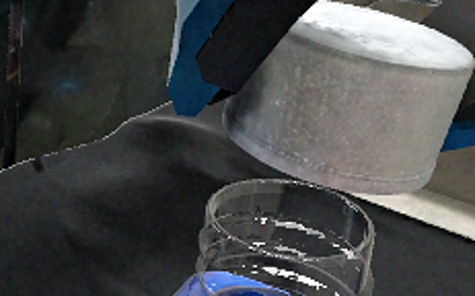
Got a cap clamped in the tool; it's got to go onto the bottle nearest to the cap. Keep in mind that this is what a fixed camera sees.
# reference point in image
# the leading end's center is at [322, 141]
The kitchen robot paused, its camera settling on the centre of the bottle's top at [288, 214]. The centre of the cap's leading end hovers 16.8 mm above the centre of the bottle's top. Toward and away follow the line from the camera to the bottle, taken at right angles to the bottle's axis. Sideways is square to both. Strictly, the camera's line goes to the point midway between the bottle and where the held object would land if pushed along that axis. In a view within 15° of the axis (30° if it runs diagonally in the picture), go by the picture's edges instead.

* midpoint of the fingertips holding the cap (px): [310, 82]
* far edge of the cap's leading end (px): [327, 107]
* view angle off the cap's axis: 68 degrees
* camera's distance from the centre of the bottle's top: 15.3 cm
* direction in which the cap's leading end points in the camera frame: [-0.14, 0.87, 0.48]
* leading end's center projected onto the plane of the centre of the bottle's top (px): [307, 213]

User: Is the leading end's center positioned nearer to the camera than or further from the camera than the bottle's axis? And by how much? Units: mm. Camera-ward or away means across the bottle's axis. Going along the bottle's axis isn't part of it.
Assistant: 2.0 mm further

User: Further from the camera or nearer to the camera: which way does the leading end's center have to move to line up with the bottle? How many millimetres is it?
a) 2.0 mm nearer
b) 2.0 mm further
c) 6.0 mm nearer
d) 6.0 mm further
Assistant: a

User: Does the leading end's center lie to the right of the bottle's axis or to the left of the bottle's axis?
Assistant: right

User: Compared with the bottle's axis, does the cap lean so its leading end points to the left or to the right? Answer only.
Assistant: left

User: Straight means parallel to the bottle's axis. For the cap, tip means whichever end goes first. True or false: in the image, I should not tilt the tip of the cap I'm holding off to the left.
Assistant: True
